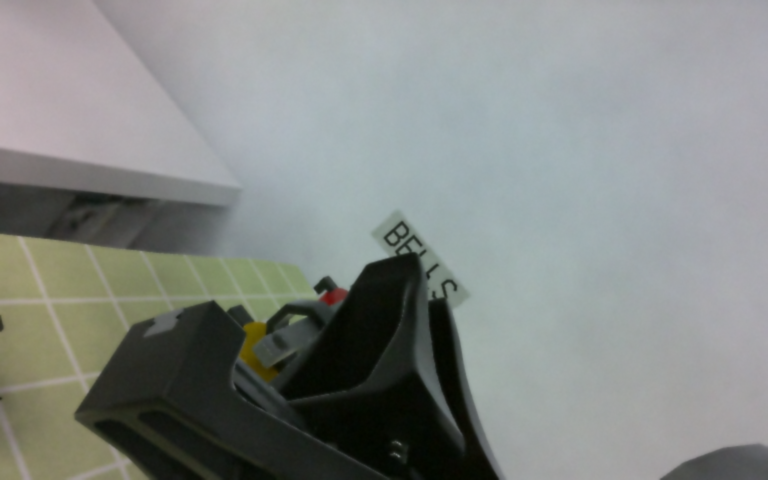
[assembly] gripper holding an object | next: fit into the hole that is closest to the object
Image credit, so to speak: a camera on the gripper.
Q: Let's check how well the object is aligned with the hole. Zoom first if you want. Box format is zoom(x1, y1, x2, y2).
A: zoom(250, 310, 350, 410)
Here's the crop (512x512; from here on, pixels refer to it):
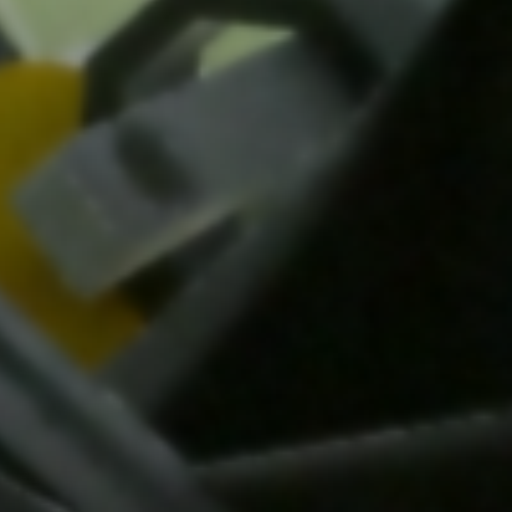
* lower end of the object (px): (244, 226)
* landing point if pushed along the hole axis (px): (225, 243)
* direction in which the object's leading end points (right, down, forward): [-0.88, 0.44, 0.20]
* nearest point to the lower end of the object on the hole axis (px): (174, 148)
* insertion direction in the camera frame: [-0.72, 0.65, 0.25]
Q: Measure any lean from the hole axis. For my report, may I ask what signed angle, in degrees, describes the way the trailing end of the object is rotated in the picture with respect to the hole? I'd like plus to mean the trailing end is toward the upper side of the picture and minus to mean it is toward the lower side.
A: -15°
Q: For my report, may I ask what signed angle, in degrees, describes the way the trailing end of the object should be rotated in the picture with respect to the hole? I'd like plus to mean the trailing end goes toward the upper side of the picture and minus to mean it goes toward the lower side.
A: +15°
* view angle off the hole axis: 60°
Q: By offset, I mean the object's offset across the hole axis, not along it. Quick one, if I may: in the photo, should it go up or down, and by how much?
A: Up, 7.3 mm
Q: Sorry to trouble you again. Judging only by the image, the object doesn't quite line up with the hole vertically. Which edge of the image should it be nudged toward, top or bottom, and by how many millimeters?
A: Top, 7.3 mm
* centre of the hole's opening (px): (155, 165)
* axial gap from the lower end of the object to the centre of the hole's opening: 1.9 mm
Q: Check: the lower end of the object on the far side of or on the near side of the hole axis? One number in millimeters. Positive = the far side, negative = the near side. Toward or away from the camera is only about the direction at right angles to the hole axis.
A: 0.2
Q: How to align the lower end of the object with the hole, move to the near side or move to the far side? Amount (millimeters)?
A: 0.2 mm to the near side
